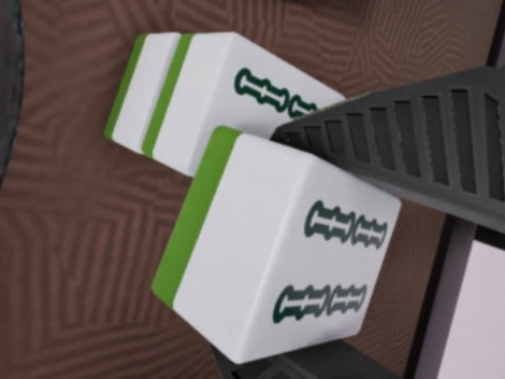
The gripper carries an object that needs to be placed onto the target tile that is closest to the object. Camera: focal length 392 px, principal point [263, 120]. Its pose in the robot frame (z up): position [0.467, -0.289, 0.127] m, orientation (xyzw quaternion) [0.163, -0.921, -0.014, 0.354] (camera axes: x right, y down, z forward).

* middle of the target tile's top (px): [280, 130]
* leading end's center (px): [253, 219]
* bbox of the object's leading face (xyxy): [145, 120, 324, 291]
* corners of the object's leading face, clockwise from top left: [213, 120], [324, 172], [282, 288], [145, 291]
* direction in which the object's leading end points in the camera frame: [-0.73, -0.21, 0.65]
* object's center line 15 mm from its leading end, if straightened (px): [297, 241]
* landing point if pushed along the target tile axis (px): [241, 212]
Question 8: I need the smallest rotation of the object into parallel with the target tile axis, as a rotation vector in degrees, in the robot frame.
[1, 8, 0]
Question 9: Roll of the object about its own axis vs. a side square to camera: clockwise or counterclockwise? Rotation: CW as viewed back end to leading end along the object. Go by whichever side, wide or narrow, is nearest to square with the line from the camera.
counterclockwise
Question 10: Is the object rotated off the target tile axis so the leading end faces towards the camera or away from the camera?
towards
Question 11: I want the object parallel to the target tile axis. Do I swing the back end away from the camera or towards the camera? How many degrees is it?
8° towards
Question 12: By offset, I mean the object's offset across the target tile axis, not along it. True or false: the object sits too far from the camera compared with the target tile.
False
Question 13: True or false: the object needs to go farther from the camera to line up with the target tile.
True
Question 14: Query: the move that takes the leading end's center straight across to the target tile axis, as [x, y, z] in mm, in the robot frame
[-4.4, -23.6, 0.0]
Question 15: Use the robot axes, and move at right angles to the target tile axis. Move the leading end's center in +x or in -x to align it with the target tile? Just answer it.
-x
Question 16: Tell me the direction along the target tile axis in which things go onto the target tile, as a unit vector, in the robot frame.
[0.00, 0.00, -1.00]
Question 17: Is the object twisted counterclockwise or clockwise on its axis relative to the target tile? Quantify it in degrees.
3° clockwise
